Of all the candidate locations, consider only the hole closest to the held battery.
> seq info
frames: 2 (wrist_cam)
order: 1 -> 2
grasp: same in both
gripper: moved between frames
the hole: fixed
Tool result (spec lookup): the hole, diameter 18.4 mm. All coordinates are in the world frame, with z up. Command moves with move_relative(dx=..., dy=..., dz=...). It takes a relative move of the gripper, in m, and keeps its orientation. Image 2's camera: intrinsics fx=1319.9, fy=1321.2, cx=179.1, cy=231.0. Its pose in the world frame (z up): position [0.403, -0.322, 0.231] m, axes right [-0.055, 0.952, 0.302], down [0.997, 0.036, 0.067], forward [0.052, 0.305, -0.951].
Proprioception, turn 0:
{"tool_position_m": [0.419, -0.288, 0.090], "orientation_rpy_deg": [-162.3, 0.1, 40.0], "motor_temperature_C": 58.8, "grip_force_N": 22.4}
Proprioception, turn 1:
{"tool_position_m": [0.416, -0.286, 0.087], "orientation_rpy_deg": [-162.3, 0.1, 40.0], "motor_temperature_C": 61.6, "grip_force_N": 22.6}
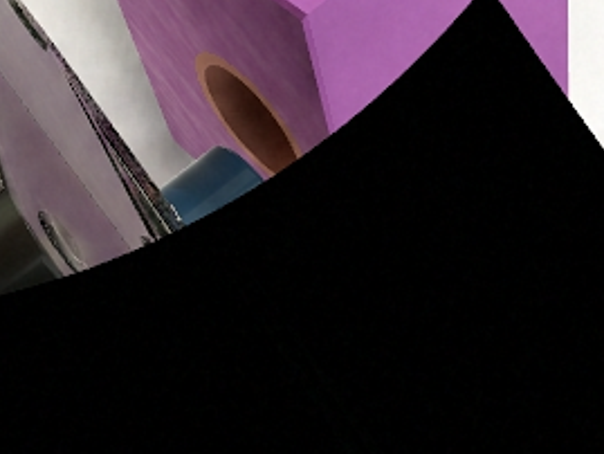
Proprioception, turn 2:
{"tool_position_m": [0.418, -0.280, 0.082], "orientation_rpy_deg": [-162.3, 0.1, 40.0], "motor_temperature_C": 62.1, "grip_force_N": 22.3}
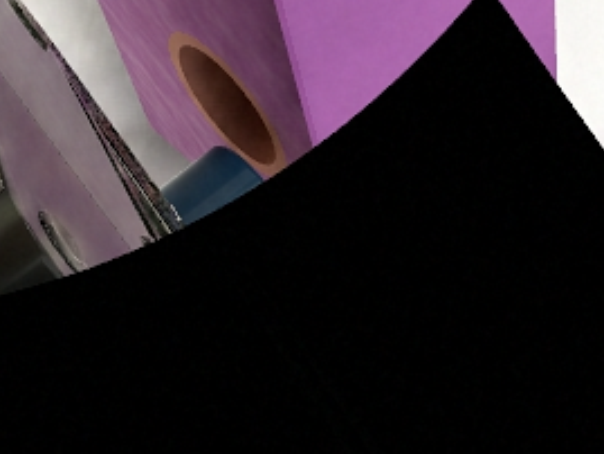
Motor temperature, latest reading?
62.1 C
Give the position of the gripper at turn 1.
[0.416, -0.286, 0.087]
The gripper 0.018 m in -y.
move_relative(dx=0.000, dy=-0.018, dz=0.000)
